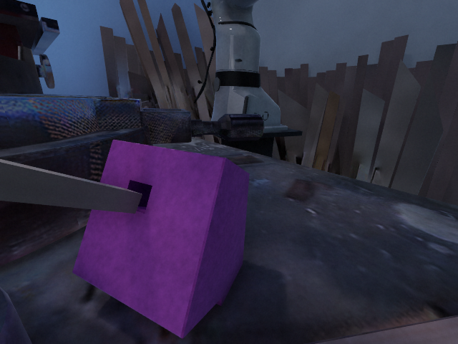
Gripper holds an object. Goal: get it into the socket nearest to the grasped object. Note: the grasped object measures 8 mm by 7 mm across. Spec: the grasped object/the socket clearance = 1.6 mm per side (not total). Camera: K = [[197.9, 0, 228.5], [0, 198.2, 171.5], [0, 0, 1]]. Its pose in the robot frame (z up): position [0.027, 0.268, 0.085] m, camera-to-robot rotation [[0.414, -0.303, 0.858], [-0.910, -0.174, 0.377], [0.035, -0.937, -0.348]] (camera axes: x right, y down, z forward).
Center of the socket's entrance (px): (137, 196)
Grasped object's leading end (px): (130, 200)
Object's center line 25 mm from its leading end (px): (50, 187)
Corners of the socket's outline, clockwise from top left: (129, 179), (152, 185), (144, 213), (122, 206)
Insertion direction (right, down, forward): [0.35, 0.18, 0.92]
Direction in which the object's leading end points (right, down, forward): [0.33, 0.26, 0.91]
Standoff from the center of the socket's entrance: 2.4 mm
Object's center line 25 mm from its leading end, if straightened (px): (47, 195)
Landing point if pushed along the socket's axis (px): (136, 201)
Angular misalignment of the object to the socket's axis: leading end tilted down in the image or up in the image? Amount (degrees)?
Down, 4.8°
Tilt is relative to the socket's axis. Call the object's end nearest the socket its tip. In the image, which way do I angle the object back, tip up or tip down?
Tip up
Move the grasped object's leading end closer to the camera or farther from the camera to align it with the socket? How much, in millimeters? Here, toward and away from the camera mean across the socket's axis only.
Closer, 0.1 mm
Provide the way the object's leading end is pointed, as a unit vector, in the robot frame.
[0.83, 0.00, -0.55]
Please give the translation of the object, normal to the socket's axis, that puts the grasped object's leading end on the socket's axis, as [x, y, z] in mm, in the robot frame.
[0.9, 0.3, 1.6]
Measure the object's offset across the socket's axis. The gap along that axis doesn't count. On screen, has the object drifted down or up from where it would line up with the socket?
Down
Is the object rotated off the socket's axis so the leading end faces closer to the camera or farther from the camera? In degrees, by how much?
Farther, 0.6°
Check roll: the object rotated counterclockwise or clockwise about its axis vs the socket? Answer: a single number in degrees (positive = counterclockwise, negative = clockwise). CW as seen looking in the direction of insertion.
-1.9
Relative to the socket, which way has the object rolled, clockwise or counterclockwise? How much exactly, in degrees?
Clockwise, 1.9°
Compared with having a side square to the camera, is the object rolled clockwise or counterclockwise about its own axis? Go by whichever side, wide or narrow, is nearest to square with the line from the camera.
Clockwise
